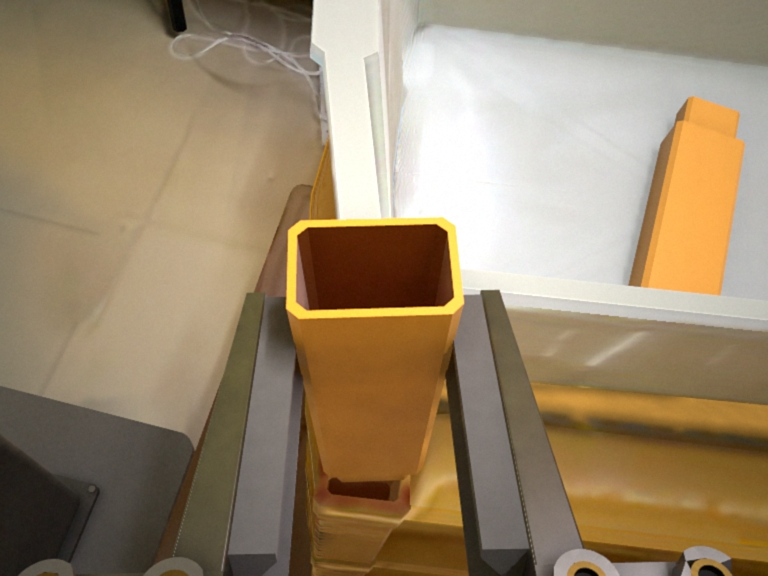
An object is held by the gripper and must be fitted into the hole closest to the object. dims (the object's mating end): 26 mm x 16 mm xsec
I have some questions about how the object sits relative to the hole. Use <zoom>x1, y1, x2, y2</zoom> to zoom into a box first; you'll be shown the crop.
<zoom>270, 320, 460, 510</zoom>
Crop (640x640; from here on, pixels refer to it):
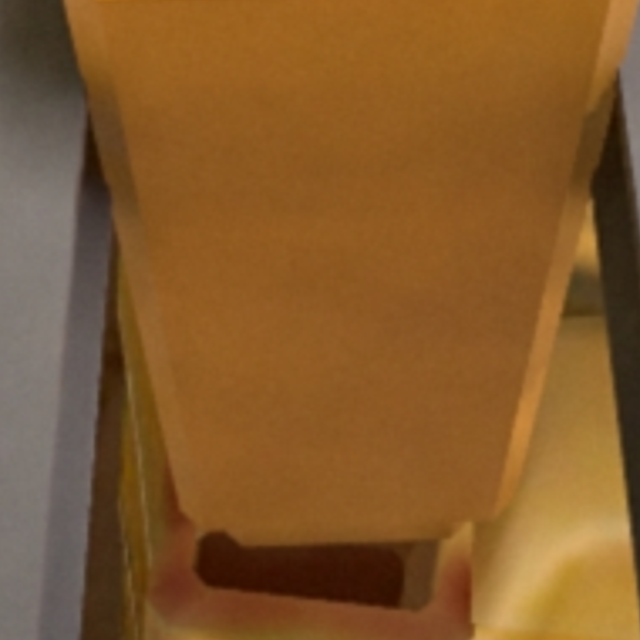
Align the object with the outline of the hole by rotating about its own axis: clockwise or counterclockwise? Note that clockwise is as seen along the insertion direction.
clockwise
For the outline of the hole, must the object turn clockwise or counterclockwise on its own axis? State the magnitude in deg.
clockwise, 8°
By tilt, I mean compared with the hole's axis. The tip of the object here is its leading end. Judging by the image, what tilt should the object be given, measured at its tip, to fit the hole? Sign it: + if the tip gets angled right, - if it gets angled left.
-5°
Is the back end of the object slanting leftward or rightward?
It slants leftward.
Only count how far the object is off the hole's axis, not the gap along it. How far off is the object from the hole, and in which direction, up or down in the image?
4.3 mm up
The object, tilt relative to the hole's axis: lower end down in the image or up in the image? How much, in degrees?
0°
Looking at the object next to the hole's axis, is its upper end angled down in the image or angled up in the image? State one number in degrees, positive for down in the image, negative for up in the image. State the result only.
0
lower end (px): (344, 469)
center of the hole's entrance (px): (320, 522)
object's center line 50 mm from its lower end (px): (345, 322)
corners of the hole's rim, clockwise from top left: (208, 431), (448, 460), (436, 615), (188, 586)
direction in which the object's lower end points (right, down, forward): [-0.02, 0.48, 0.88]
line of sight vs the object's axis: 15°
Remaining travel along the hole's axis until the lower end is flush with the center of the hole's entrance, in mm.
Unclear from nearly end-on: probably 0 to 22 mm. A side view would help.
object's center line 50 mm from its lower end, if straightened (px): (390, 326)
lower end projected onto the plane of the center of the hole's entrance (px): (339, 484)
